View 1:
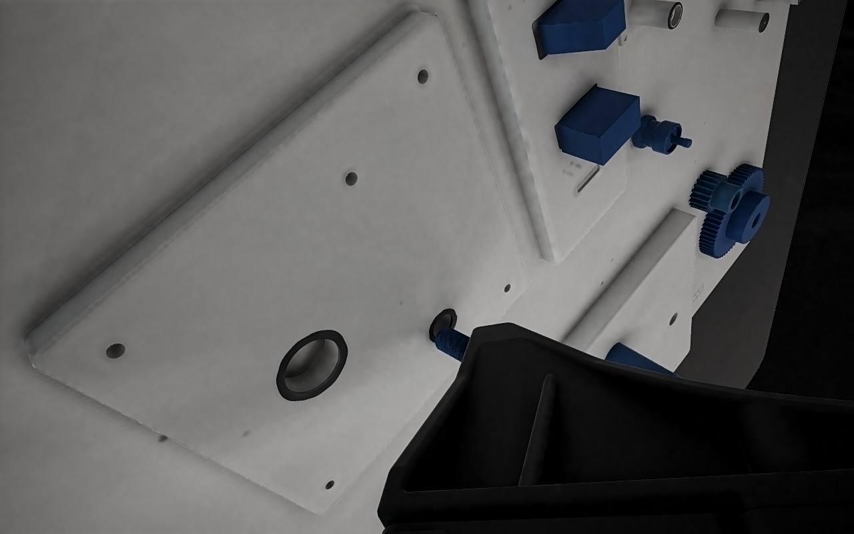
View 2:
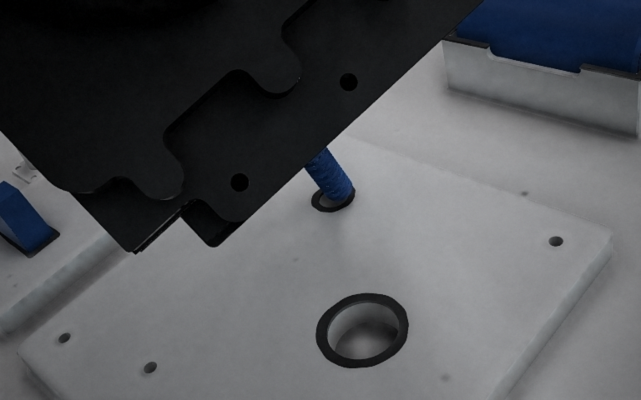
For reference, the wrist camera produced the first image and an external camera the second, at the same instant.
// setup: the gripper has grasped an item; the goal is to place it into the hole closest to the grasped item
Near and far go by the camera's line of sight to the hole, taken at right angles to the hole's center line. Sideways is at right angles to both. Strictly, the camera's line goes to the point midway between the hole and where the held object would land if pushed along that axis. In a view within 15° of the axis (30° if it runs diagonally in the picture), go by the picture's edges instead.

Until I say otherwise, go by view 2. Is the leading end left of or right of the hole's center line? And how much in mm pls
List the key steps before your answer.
Leading end at [339, 190], hole at [333, 196]
Gap along the axis ≈ 3.5 mm
Pushed straight in, it lands at [342, 199]
Its miss has a component of 7.8 px right
Scale that way ≈ 3.52 px/mm
Offset = 7.8 / 3.52 = 2.2 mm
So: right, 2.2 mm

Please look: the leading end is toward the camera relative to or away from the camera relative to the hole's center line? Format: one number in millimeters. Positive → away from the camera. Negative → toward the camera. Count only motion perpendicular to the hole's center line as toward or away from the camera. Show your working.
View 2: leading end at [339, 190], hole at [333, 196]
View 1: leading end at [444, 338], hole at [443, 325]
Let g be the gap along the axis, d the offset away from view 2's camera, and s the offset to the right in view 2
s ≈ 2.2 mm
In view 2 it looks 1.3 mm out along the axis: 0.77 g + 0.64 d = 1.3
In view 1 it looks 3.1 mm across the axis (down is positive): -0.63 d + 0.78 s = 3.1
Solving: g = 3.5 mm, d = -2.2 mm
So: -2.2

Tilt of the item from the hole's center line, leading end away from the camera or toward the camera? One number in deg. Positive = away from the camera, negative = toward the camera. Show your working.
Leading end at [339, 190]
10 mm back along its center line: [323, 169]
If it were straight, that would be at [331, 162]
The difference has a component of 3.0 px toward the camera
At about 2.23 px/mm, that's 3.0 / 2.23 = 1.3 mm
Its back end leans asin(1.3 / 10) = 7° that way, so its leading end points away from the camera
So: 7

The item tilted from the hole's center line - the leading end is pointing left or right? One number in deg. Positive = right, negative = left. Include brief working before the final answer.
Leading end at [339, 190]
10 mm back along its center line: [323, 169]
If it were straight, that would be at [331, 162]
The difference has a component of 9.2 px left
At about 3.7 px/mm, that's 9.2 / 3.7 = 2.5 mm
Its back end leans asin(2.5 / 10) = 14° that way, so its leading end points right
So: 14
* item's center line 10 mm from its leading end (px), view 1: [463, 348]
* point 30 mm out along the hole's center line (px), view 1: [511, 374]
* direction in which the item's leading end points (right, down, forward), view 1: [-0.57, -0.19, 0.80]
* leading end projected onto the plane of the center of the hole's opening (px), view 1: [437, 333]

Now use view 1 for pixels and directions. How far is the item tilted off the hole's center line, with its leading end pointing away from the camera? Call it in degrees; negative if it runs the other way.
15

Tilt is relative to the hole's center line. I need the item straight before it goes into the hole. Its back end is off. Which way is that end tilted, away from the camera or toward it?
Toward the camera.
